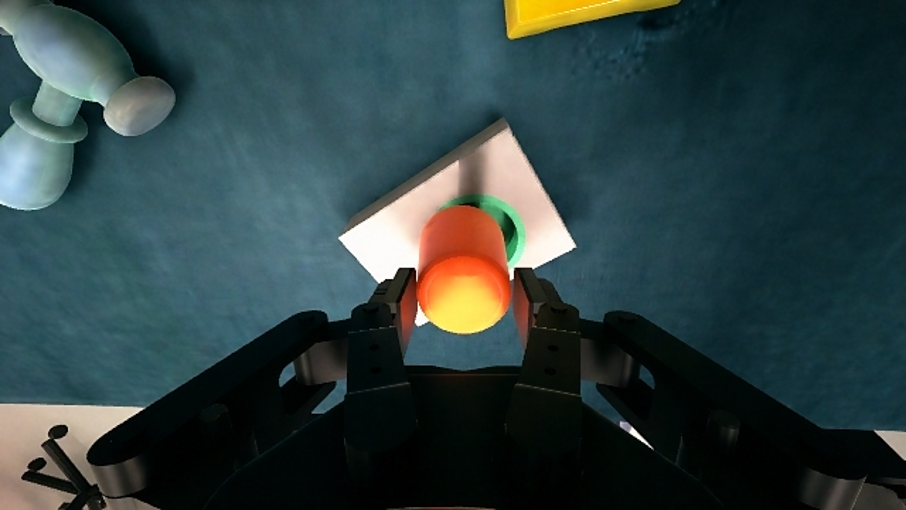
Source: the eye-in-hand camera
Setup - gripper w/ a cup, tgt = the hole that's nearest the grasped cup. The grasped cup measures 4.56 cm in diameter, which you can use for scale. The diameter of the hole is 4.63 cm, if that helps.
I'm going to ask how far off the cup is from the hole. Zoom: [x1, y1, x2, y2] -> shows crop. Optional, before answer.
[350, 170, 550, 370]
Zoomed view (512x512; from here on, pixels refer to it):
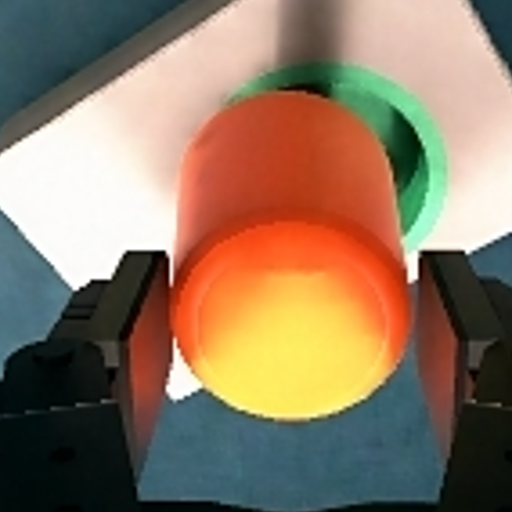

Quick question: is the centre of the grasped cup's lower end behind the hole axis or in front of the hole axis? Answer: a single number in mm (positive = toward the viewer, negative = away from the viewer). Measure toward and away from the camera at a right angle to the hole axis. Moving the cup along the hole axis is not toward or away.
-0.3

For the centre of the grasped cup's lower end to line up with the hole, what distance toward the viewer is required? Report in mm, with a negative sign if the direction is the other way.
0.3

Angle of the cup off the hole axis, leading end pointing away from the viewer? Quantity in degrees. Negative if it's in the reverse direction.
5

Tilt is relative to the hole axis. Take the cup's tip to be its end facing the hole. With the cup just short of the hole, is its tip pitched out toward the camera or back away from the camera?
Back away from the camera

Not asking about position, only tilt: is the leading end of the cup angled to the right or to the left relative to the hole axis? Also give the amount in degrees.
1° left
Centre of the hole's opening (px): (320, 182)
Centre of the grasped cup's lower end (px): (285, 193)
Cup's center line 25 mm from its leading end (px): (284, 247)
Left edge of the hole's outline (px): (214, 181)
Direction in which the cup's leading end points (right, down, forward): [0.03, -0.43, 0.90]
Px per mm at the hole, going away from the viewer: 4.1
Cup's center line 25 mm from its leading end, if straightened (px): (282, 257)
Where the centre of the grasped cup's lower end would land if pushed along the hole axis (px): (286, 183)
